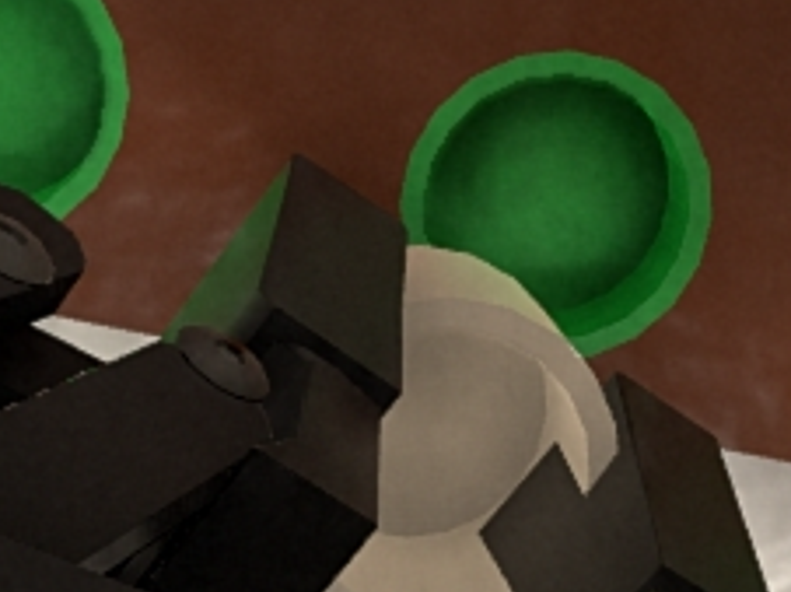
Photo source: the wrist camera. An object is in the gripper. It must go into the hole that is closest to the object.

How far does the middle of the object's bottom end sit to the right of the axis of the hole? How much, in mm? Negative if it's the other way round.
-12.1

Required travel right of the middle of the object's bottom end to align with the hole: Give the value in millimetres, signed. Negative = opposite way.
12.1

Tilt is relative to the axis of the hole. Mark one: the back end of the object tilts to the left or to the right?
right

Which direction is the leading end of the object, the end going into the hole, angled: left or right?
left

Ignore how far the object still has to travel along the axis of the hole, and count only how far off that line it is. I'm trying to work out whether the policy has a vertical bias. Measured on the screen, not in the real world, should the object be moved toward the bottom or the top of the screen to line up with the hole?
Top
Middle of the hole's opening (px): [556, 209]
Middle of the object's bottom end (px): [409, 400]
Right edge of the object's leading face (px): [567, 395]
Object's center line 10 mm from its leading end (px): [430, 451]
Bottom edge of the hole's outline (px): [552, 340]
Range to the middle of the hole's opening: 14.3 cm
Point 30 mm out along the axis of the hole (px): [620, 304]
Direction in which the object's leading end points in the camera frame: [-0.10, -0.29, 0.95]
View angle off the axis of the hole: 13 deg

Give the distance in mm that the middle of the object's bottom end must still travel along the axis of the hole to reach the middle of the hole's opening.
Can't tell exactly when looking along the axis: probably 19 to 35 mm. A look from the side would help.
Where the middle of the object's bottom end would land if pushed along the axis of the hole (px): [388, 286]
